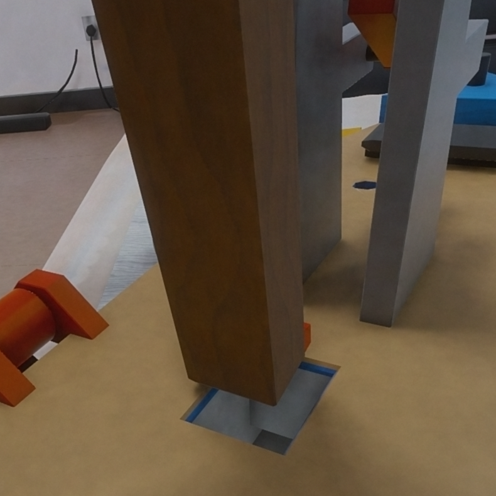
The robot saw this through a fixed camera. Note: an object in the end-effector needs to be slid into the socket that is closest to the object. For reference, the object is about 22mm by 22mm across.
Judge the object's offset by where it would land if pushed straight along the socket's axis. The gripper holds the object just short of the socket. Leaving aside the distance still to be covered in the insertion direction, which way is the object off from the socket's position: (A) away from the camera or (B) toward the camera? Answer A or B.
A
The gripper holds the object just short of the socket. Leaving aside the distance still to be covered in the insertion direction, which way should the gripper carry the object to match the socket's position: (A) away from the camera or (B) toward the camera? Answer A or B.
B
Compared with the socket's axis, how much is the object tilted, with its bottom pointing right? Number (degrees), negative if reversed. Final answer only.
4
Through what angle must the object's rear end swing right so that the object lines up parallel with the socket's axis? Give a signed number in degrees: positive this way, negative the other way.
4
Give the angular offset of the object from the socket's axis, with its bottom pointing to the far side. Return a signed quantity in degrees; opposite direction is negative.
10
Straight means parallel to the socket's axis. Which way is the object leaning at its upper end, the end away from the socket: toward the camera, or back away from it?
Toward the camera
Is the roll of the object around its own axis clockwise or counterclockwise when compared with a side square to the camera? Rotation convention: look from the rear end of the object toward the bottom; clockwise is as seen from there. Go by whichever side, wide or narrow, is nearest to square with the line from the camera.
clockwise
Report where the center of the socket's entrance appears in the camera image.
(262, 391)
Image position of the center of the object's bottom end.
(252, 363)
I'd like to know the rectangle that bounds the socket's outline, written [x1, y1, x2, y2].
[181, 342, 339, 454]
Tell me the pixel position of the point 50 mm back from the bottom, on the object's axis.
(226, 163)
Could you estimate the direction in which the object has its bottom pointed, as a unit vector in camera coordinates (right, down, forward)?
[0.19, 0.66, 0.73]
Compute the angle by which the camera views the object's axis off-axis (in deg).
43°
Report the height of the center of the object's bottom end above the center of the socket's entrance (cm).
0.32 cm
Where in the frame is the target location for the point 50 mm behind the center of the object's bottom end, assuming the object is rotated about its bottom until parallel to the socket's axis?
(247, 141)
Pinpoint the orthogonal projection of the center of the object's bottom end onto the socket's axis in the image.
(262, 380)
